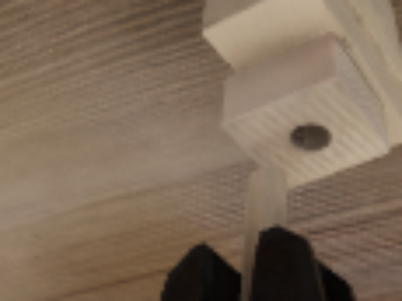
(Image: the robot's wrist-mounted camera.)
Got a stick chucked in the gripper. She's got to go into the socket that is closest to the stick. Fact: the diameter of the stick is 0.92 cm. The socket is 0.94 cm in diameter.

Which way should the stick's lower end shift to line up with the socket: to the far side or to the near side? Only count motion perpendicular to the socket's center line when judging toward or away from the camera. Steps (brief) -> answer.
Leading end at (267, 179), socket at (310, 139)
Gap along the axis ≈ 6.3 mm
Pushed straight in, it lands at (267, 159)
Its miss has a component of 19.2 px to the far side
Scale that way ≈ 2.77 px/mm
Offset = 19.2 / 2.77 = 6.9 mm
=> near side
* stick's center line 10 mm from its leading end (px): (265, 213)
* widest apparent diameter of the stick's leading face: 39 px
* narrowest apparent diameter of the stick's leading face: 25 px
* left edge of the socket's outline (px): (289, 139)
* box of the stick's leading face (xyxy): [247, 166, 286, 191]
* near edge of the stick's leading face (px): (266, 166)
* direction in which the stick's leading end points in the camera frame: [0.01, -0.84, 0.55]
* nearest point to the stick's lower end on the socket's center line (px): (311, 159)
